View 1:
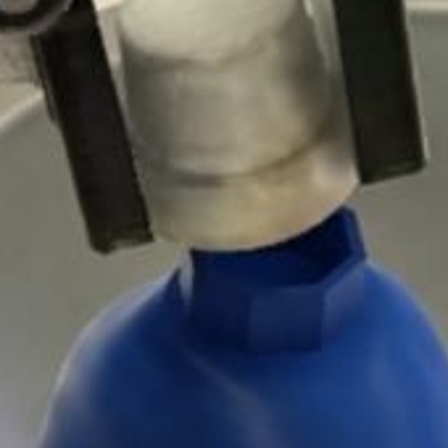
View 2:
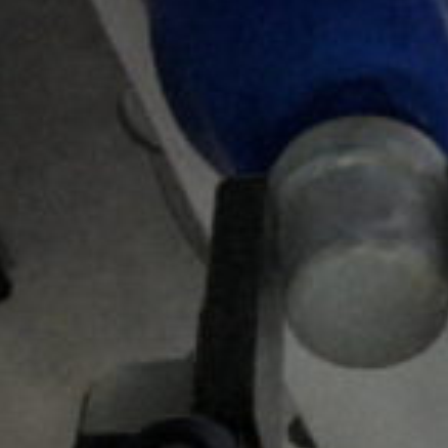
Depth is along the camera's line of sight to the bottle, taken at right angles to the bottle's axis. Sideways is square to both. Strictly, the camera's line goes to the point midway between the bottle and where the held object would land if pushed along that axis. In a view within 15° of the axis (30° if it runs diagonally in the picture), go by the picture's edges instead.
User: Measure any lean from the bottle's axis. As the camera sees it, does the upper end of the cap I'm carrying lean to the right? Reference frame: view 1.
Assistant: No
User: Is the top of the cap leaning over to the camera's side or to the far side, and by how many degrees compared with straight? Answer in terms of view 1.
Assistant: To the camera's side, 2 degrees.
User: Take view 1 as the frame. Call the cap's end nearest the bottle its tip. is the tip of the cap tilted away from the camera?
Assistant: yes
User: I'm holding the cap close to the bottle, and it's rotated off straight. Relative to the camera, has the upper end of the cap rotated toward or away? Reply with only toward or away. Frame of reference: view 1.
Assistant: toward
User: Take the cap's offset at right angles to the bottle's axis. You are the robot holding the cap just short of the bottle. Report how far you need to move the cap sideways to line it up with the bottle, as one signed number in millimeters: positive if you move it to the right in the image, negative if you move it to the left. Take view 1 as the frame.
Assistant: +3.2 mm
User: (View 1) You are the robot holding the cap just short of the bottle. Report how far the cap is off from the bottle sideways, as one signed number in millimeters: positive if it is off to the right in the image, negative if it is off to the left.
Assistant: -3.2 mm
